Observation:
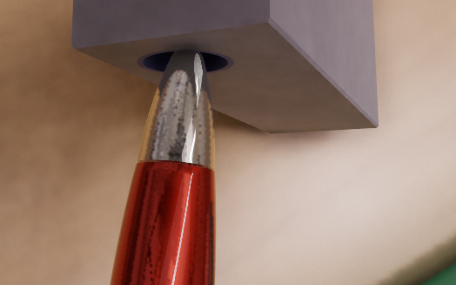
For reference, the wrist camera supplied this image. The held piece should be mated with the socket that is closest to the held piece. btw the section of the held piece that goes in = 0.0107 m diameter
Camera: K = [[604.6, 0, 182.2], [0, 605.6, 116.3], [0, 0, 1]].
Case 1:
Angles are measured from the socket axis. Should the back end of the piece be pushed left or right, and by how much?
Right, 5.3°
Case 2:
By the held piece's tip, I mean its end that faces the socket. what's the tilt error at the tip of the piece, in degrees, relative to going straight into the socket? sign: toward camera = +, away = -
-2.1°
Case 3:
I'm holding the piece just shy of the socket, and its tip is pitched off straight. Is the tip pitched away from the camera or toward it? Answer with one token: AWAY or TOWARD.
AWAY
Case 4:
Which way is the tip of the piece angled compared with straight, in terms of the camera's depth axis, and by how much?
Away from the camera, 2.1°
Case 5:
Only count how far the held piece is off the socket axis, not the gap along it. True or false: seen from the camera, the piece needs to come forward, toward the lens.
False
